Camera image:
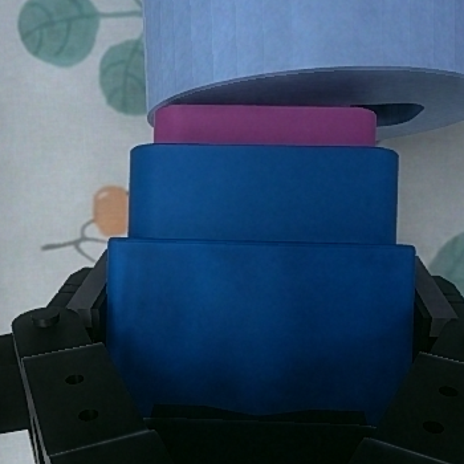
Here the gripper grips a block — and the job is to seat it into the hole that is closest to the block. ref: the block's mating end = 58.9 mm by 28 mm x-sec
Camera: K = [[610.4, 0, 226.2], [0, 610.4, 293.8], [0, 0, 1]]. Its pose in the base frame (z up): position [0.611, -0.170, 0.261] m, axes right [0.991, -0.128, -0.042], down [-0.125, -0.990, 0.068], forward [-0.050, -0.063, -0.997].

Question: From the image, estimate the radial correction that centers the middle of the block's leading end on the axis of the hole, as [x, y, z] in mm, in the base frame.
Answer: [16.6, -1.6, -26.0]
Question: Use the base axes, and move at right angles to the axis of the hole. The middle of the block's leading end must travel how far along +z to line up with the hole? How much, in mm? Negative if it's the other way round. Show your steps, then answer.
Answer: Move right ≈ 14.9 mm, along [0.99, -0.09, 0.07]
Move to the far side ≈ 27.1 mm, along [0.07, -0.01, -1.00]
z: 14.9 × 0.07 + 27.1 × -1.0 = -26.1 mm
Answer: -26.1
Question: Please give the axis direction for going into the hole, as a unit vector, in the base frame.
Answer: [0.09, 1.00, 0.00]
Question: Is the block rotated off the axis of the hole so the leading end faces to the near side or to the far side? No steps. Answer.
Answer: Far side
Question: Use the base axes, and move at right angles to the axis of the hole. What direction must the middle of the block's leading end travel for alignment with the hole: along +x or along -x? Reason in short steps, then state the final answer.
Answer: Move right ≈ 14.9 mm, along [0.99, -0.09, 0.07]
Move to the far side ≈ 27.1 mm, along [0.07, -0.01, -1.00]
x: 14.9 × 0.99 + 27.1 × 0.07 = 16.6 mm
Answer: +x
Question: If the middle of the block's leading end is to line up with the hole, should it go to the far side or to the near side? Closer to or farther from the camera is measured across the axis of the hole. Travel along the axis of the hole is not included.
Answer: Far side
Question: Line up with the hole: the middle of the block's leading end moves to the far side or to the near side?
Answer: Far side
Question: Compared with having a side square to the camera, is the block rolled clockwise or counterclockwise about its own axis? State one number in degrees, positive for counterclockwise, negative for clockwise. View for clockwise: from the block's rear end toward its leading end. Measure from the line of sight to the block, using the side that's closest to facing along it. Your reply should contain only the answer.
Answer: 0
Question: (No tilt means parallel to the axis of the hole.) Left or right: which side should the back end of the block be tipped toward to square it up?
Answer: Right
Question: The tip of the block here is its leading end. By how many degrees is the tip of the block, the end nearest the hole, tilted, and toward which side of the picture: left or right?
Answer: 3° to the right
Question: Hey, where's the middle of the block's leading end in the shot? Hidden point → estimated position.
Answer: (264,119)
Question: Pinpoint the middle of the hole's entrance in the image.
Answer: (315,119)
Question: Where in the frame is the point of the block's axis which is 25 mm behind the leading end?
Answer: (260,210)
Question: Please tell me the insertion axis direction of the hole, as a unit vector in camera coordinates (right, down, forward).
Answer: [-0.03, -1.00, -0.07]
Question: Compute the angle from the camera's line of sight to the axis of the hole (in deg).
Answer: 78
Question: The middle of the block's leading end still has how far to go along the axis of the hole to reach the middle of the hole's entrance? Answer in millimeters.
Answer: 5.0 mm
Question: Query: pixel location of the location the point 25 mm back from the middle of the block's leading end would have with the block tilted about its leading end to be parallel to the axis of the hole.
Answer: (266,211)
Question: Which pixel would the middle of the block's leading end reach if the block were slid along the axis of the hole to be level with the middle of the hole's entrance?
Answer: (263,101)
